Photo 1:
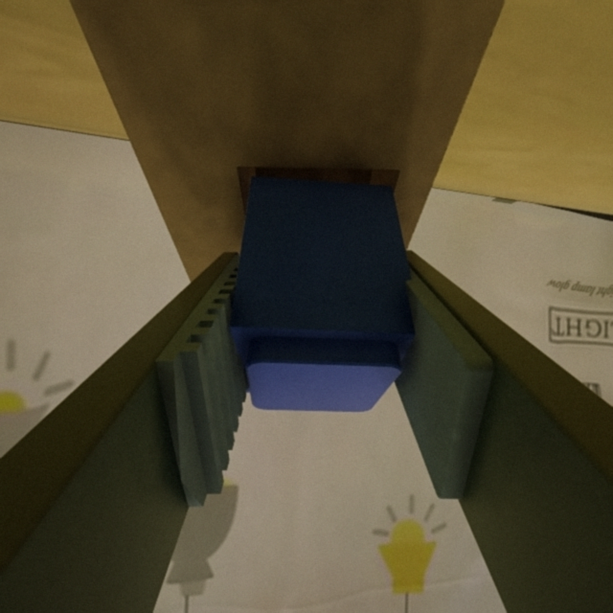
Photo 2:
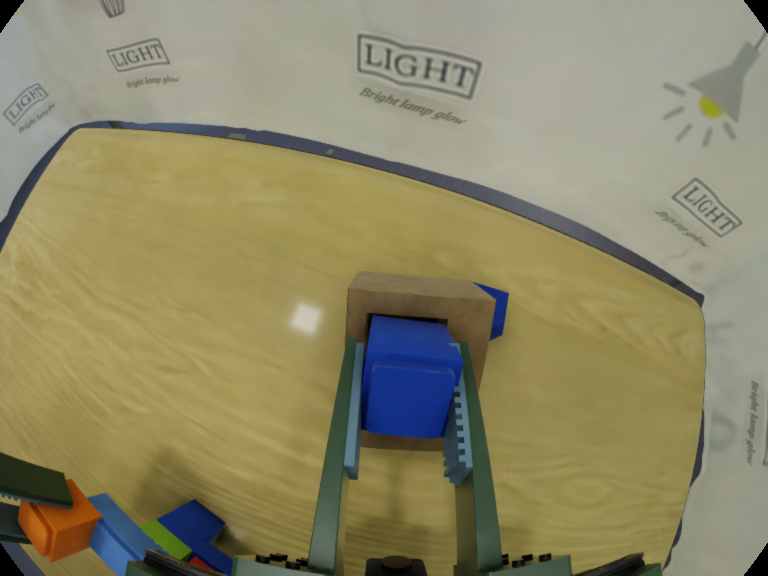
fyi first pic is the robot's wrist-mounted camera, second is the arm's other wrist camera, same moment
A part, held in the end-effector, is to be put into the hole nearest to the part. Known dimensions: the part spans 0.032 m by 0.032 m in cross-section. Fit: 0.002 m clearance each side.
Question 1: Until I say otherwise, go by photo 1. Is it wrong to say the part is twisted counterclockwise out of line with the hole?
Yes
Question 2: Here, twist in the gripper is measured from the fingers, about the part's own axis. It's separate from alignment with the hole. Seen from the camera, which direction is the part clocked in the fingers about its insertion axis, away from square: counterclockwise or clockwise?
clockwise
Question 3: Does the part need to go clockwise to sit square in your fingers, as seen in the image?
No
